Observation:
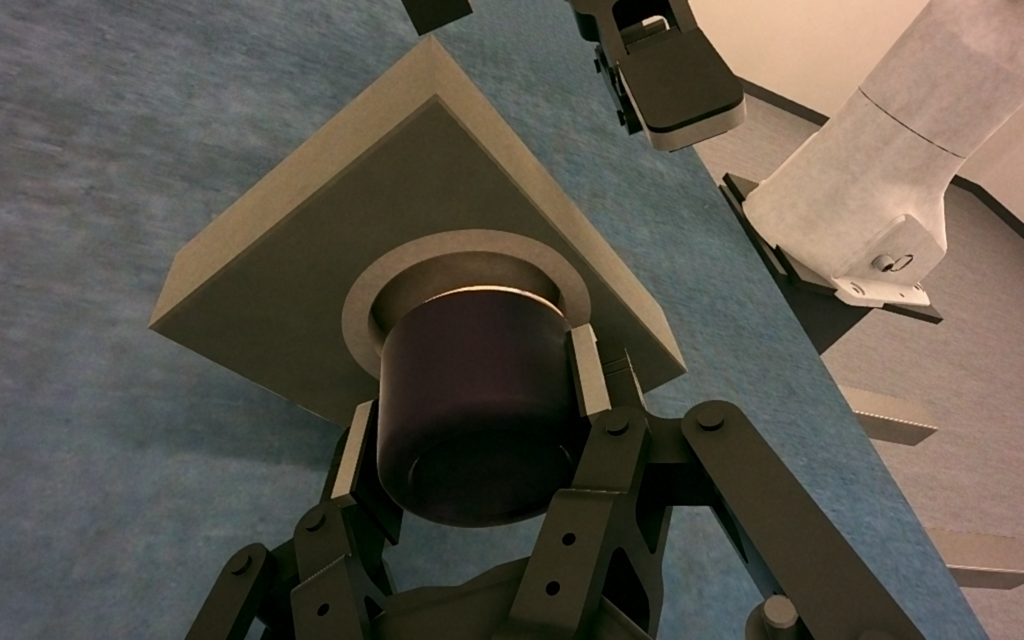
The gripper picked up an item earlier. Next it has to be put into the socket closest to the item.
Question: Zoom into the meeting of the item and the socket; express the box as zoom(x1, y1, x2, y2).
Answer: zoom(230, 150, 650, 570)
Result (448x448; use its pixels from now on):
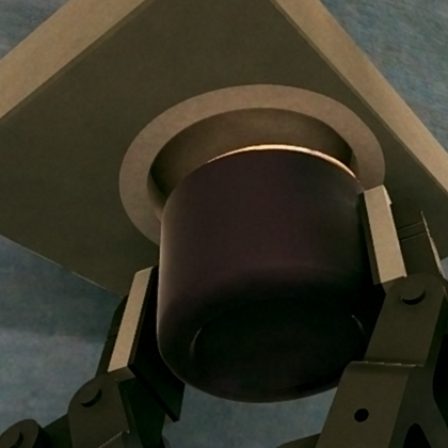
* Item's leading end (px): x=268, y=220
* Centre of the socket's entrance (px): x=255, y=188
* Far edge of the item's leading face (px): x=275, y=284
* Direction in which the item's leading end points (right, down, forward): [-0.10, -0.68, 0.73]
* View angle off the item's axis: 46°
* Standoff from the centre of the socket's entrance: 9.0 mm
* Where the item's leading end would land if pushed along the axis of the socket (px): x=266, y=197
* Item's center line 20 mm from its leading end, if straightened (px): x=276, y=278

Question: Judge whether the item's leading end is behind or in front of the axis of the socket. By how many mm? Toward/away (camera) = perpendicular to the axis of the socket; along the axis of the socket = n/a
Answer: 4.2 mm behind

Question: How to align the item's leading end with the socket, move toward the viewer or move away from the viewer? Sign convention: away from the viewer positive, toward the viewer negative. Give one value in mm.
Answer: -4.2

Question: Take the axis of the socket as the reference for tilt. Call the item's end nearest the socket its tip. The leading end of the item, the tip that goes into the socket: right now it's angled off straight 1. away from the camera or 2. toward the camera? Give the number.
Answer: 1

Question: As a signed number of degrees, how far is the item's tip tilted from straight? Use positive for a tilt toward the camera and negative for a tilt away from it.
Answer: -4°

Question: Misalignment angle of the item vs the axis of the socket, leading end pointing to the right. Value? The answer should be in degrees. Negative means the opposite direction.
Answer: 2

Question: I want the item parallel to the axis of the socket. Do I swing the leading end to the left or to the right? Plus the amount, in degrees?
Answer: 2° left
